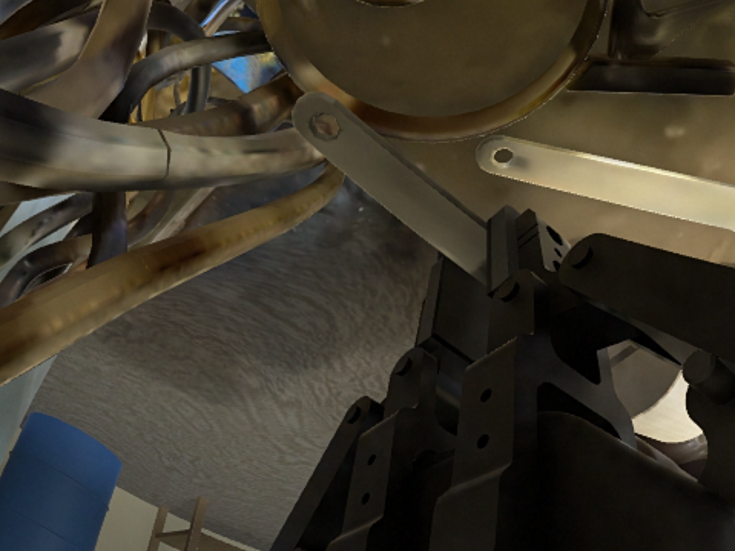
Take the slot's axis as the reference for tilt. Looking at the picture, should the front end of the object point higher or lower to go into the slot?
higher
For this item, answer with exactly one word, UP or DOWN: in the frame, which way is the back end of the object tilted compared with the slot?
UP
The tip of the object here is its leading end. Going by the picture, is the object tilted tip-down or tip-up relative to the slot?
tip-down
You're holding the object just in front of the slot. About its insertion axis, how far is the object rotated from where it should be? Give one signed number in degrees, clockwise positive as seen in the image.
+4°
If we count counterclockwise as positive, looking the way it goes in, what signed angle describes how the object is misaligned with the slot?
-4°
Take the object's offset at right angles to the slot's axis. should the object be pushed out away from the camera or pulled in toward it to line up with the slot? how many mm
pushed out away from the camera, 4.0 mm
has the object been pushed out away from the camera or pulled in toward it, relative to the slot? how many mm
pulled in toward the camera, 4.0 mm
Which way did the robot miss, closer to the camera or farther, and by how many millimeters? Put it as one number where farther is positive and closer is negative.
-4.0 mm
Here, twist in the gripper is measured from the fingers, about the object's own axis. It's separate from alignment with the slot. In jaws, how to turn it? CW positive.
-6°
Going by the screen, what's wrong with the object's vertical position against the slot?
It's low
